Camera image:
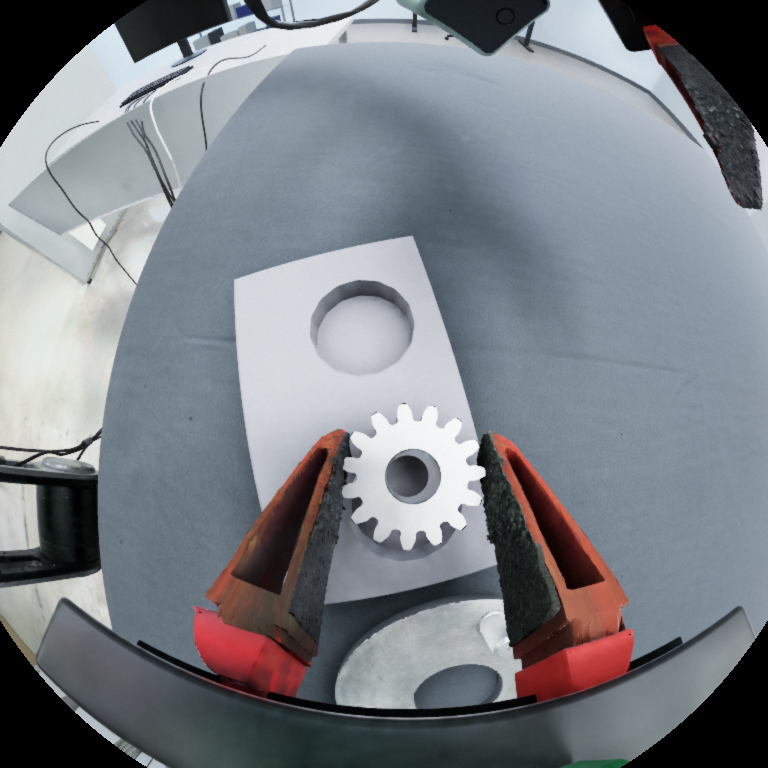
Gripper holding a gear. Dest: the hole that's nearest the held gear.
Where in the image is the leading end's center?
(407, 476)

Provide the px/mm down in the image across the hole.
2.4

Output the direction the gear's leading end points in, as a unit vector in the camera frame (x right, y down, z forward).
[0.01, 0.29, 0.96]

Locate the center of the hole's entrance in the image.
(404, 507)

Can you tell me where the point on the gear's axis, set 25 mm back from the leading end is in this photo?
(413, 476)

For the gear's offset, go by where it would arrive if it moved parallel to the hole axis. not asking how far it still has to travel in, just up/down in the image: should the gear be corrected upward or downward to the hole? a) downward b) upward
a

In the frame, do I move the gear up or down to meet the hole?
down

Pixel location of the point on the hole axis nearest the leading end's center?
(406, 512)

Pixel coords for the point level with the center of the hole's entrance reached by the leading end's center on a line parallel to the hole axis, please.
(405, 474)

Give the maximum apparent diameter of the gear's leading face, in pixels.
117 px

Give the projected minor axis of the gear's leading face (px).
114 px

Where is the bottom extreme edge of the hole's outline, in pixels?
(404, 561)

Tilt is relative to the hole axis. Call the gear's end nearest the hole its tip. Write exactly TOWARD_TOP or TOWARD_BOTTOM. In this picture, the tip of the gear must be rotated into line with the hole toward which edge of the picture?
TOWARD_TOP

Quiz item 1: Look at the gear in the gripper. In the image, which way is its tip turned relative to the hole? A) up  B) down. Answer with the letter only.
B

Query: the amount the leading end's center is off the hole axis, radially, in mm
13.3 mm
